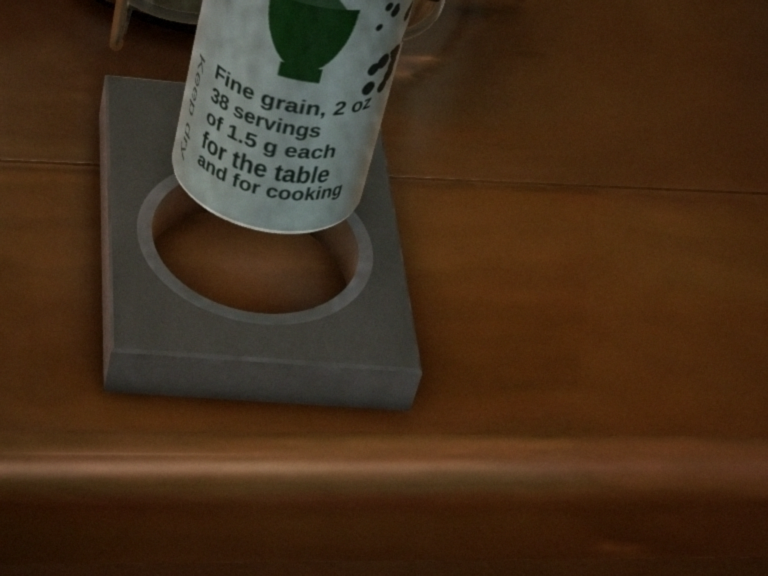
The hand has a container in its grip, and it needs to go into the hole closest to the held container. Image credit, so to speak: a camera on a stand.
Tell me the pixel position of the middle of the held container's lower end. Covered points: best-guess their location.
[266, 177]
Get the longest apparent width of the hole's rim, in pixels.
210 px
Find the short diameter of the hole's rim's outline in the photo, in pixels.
139 px
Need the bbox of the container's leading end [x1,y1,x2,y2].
[171, 121, 359, 236]
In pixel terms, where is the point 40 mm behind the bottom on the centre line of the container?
[304, 17]
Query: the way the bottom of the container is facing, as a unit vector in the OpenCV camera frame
[-0.23, 0.77, 0.60]
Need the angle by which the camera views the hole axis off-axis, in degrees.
48°
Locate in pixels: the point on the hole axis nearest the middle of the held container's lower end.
[267, 192]
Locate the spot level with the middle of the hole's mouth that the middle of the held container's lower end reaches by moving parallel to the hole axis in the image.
[255, 223]
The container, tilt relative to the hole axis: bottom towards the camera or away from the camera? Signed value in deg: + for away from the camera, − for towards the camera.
-6
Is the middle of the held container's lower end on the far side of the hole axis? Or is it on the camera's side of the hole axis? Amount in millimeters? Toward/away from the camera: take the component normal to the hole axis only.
far side, 5.0 mm
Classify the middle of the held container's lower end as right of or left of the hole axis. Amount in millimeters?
left, 0.9 mm
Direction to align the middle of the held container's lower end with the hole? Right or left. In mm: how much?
right, 0.9 mm
